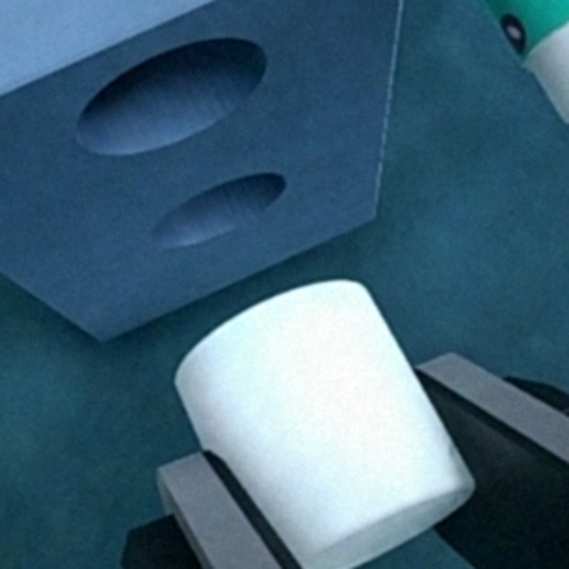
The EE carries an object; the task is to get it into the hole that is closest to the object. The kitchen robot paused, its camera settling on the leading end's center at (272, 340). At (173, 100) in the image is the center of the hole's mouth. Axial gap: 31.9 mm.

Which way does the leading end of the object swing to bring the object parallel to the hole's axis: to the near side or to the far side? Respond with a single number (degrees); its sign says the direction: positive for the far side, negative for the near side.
-9.7
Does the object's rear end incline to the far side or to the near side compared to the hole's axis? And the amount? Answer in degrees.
9.7° to the near side
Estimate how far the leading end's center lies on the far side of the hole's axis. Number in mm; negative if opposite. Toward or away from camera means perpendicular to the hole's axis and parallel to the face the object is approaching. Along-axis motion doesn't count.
4.1
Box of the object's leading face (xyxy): [174, 280, 366, 394]
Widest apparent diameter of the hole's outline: 206 px
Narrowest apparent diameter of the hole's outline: 87 px
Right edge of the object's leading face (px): (367, 293)
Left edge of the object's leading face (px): (177, 387)
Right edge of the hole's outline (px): (266, 57)
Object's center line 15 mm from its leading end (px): (330, 456)
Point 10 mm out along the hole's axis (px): (204, 168)
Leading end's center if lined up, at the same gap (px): (279, 330)
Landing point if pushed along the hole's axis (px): (170, 116)
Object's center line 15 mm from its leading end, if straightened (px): (327, 461)
